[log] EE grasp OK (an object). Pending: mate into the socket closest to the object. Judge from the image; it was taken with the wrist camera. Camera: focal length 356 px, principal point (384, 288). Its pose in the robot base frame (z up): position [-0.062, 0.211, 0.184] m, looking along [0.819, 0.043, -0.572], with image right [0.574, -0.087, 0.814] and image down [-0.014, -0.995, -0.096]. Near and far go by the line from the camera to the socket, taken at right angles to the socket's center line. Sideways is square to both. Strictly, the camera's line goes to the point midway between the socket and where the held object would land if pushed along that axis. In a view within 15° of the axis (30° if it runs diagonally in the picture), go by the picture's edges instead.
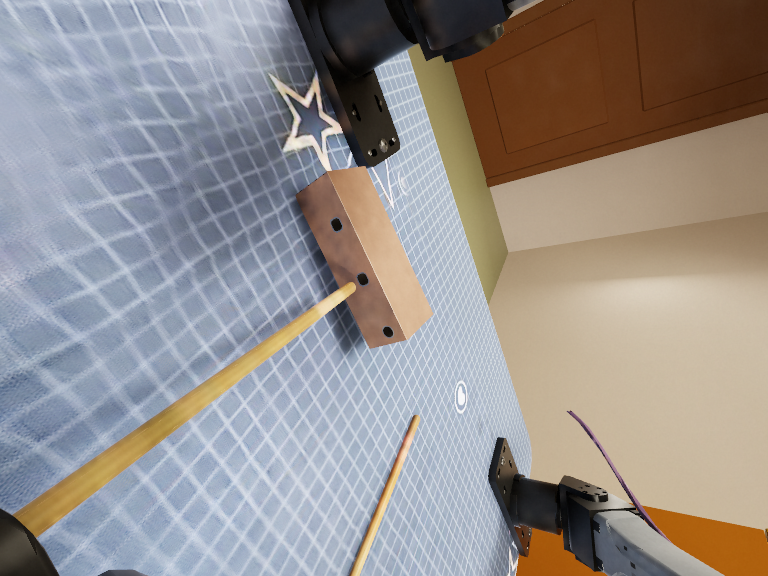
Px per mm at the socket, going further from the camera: 1.1
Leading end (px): (351, 286)
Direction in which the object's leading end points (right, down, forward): [0.27, -0.26, 0.93]
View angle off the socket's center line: 40°
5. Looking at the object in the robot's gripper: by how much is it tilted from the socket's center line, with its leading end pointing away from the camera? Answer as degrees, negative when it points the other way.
16
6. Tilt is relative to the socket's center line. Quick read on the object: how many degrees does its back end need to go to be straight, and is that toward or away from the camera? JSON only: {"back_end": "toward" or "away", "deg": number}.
{"back_end": "away", "deg": 16}
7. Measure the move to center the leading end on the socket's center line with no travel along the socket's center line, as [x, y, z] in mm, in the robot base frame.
[-0.3, 0.9, 1.8]
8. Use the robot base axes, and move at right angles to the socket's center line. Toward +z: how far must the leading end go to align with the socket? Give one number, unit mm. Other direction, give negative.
1.8
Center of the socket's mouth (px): (362, 279)
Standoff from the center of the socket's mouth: 10.6 mm
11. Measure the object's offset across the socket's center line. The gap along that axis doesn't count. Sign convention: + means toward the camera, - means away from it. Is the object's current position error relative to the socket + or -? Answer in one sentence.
The error is -.
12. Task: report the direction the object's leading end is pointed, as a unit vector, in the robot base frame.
[0.92, 0.28, -0.28]
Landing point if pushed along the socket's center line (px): (361, 281)
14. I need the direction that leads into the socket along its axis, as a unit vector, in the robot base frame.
[0.94, 0.33, 0.00]
